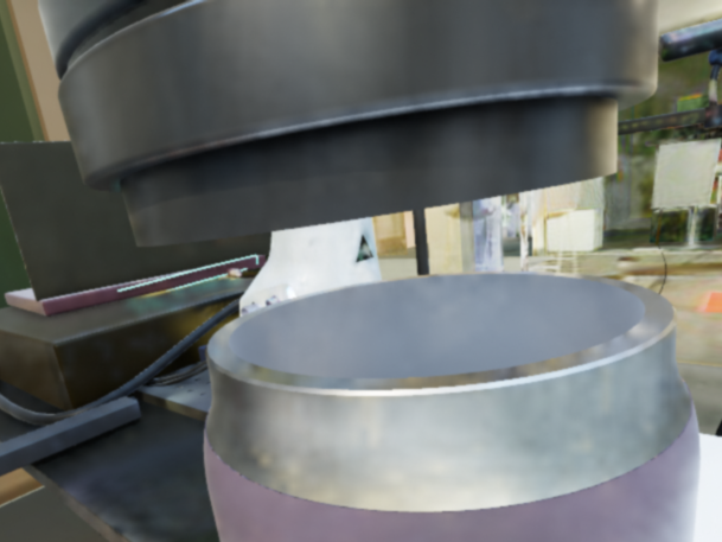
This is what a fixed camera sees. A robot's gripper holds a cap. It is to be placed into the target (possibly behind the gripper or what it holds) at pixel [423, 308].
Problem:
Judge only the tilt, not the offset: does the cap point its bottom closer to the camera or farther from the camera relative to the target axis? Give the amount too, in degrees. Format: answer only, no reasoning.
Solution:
1.0° farther

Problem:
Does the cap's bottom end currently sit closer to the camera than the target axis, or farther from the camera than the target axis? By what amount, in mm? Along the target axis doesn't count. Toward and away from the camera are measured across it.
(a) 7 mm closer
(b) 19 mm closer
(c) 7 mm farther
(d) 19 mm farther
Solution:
a

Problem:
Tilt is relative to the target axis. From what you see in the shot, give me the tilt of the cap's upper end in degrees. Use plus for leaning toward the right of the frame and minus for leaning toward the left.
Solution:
-1.9°

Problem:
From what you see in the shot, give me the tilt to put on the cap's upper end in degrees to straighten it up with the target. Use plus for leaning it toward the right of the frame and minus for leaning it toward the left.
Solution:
1.9°

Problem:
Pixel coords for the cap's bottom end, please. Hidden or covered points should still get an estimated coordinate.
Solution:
[369, 207]

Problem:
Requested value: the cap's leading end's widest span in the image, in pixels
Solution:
483

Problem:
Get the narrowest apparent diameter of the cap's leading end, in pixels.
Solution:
14

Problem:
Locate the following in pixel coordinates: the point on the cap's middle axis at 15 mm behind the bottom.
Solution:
[355, 104]

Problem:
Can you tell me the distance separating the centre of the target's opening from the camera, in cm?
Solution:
8.9 cm

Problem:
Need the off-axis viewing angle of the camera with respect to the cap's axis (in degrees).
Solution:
88.5

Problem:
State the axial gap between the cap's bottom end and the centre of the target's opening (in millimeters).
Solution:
19

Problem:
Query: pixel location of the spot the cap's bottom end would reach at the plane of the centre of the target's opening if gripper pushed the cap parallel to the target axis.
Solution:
[381, 322]
